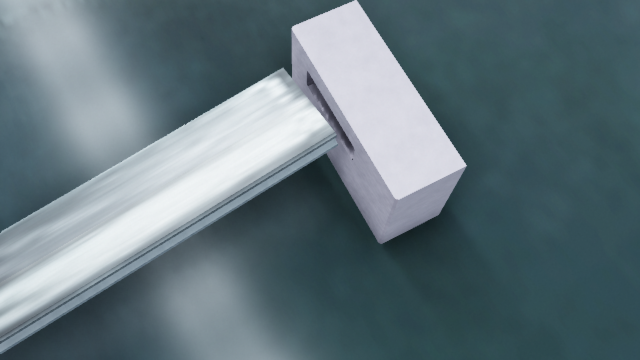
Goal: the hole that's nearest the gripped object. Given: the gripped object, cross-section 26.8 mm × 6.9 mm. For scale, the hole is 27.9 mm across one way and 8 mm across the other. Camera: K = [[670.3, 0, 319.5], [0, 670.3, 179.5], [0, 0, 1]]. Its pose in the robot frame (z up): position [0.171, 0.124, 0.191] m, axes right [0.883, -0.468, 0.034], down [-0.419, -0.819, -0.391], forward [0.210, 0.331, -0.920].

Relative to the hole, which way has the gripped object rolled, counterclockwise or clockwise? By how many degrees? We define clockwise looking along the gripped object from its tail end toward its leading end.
counterclockwise, 8 deg

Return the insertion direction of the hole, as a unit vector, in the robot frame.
[1.00, 0.00, 0.00]

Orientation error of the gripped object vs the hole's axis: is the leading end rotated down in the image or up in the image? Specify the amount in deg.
up, 7 deg

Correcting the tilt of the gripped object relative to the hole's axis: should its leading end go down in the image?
yes

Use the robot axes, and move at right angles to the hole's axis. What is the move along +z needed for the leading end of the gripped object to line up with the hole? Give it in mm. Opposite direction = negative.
-7.9

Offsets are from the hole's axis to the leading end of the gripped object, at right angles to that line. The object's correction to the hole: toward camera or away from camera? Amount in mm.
Away from camera, 6.6 mm.

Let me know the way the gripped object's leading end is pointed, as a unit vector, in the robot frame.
[0.99, 0.10, 0.07]

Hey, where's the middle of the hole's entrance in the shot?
[329, 115]

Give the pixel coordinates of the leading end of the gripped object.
[309, 106]

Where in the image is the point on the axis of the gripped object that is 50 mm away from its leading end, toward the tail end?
[146, 203]

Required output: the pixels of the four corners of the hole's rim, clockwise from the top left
[306, 69], [354, 148], [352, 161], [306, 84]

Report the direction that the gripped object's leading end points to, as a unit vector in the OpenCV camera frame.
[0.83, -0.52, 0.18]

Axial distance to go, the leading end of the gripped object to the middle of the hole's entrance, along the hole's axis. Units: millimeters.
5.8 mm

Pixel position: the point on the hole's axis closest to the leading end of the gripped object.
[311, 123]

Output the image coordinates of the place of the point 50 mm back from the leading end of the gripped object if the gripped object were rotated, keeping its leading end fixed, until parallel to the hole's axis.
[135, 183]

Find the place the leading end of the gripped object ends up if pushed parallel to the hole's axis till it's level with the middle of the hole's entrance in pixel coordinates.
[328, 97]
